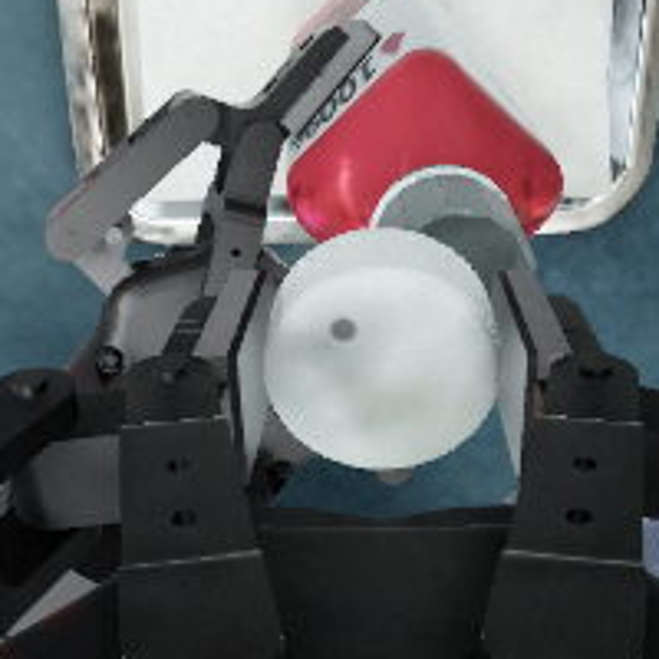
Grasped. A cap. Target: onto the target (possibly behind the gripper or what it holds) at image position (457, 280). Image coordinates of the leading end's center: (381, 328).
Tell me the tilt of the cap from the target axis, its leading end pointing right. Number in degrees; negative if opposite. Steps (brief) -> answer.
Leading end at (381, 328)
10 mm back along its center line: (382, 355)
If it were straight, that would be at (386, 360)
The difference has a component of 2.5 px left
At about 5.7 px/mm, that's 2.5 / 5.7 = 0.4 mm
Its tail end leans asin(0.4 / 10) = 2° that way, so its leading end points right
Answer: +2
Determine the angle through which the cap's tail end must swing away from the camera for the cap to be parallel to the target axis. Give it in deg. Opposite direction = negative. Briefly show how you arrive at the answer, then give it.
If it were straight, the cap would be seen about 36° from end-on
It's seen about 29° from end-on
Its tail end leans 36 - 29 = 7° towards the camera, so its leading end points away from the camera
Answer: +7
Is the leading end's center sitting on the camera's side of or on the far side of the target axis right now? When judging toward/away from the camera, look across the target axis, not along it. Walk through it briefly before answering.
Leading end at (381, 328), target at (457, 280)
Gap along the axis ≈ 25.4 mm
Pushed straight on, it lands at (371, 258)
Its miss has a component of 40.6 px towards the camera
Scale that way ≈ 3.96 px/mm
Offset = 40.6 / 3.96 = 10.3 mm
Answer: camera's side
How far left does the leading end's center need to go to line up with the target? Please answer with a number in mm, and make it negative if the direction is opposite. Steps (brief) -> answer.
Leading end at (381, 328), target at (457, 280)
Gap along the axis ≈ 25.4 mm
Pushed straight on, it lands at (371, 258)
Its miss has a component of 79.1 px left
Scale that way ≈ 4.7 px/mm
Offset = 79.1 / 4.7 = 16.8 mm
Answer: -16.8
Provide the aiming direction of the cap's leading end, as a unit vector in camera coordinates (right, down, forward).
[-0.05, -0.31, 0.95]
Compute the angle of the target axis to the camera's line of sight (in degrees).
34°
